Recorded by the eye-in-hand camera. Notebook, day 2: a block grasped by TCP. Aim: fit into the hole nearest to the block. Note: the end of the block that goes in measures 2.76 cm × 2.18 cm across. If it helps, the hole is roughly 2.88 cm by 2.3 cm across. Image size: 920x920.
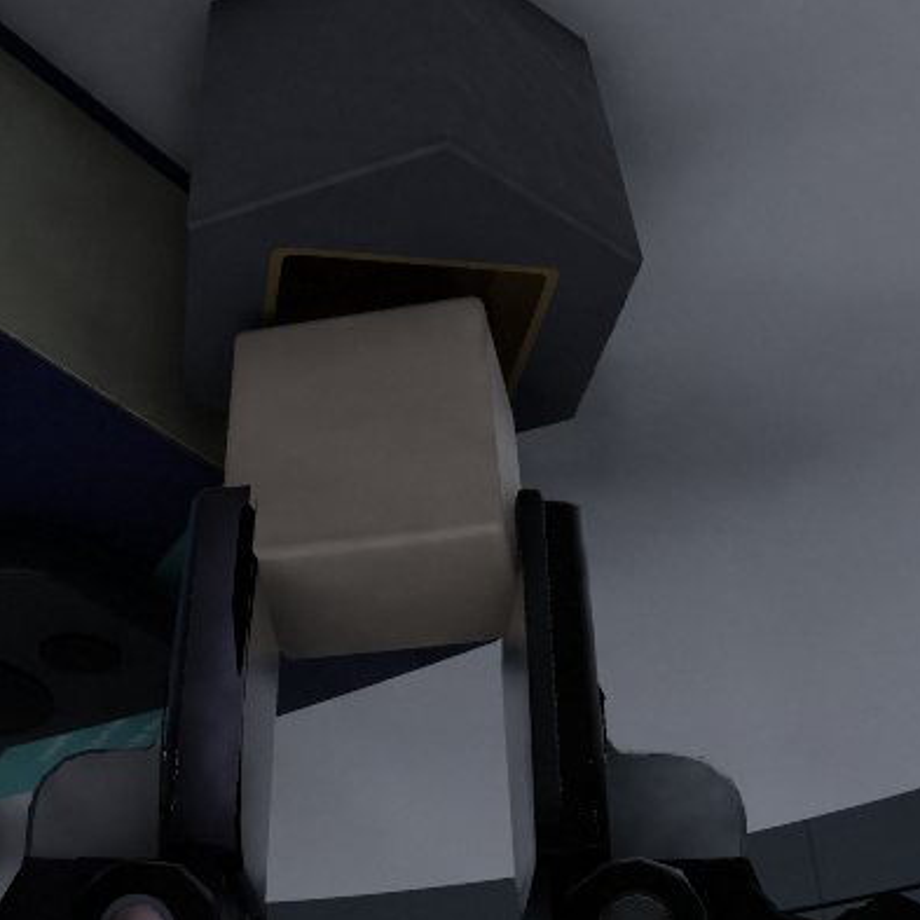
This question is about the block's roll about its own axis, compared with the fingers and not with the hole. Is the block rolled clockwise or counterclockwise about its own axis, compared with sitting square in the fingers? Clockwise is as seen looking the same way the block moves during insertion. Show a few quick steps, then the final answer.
Across its leading end, its midline runs from (263, 391) to (499, 356)
Square in the fingers, that would run from (258, 374) to (500, 373)
So it's rolled about 13° counterclockwise
So: counterclockwise
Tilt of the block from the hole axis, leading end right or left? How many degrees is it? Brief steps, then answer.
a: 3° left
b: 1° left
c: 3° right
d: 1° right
Leading end at (379, 374)
20 mm back along its center line: (375, 526)
If it were straight, that would be at (386, 528)
The difference has a component of 10.6 px left
At about 9.89 px/mm, that's 10.6 / 9.89 = 1.1 mm
Its rear end leans asin(1.1 / 20) = 3° that way, so its leading end points right
So: c
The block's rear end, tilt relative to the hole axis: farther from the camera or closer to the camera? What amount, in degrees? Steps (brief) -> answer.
If it were straight, the block would be seen about 52° from end-on
It's seen about 51° from end-on
Its rear end leans 52 - 51 = 1° closer to the camera, so its leading end points farther from the camera
So: closer, 1°
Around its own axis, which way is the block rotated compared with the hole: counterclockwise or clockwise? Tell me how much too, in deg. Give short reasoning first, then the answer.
Across its leading end, its midline runs from (263, 391) to (499, 356)
Matched to the hole, that would run from (258, 360) to (497, 387)
So it's rolled about 23° counterclockwise
So: counterclockwise, 23°
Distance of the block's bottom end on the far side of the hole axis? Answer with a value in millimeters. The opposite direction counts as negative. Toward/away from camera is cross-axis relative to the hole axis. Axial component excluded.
1.6
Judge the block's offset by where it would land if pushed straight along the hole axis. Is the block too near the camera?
No
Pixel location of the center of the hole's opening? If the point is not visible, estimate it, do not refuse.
(400, 334)
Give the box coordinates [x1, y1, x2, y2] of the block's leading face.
[232, 290, 515, 446]
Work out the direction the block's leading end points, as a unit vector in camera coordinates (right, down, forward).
[0.02, -0.73, 0.68]
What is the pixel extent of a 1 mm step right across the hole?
8.9
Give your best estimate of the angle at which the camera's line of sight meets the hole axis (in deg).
50°
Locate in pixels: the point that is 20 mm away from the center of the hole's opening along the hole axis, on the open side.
(409, 482)
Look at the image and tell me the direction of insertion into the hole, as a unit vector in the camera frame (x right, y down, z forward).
[-0.03, -0.74, 0.67]
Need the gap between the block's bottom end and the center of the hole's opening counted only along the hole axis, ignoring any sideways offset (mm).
4.3 mm
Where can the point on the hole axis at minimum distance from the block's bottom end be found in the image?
(401, 364)
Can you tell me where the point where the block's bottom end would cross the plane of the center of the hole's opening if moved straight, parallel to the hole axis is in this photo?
(377, 344)
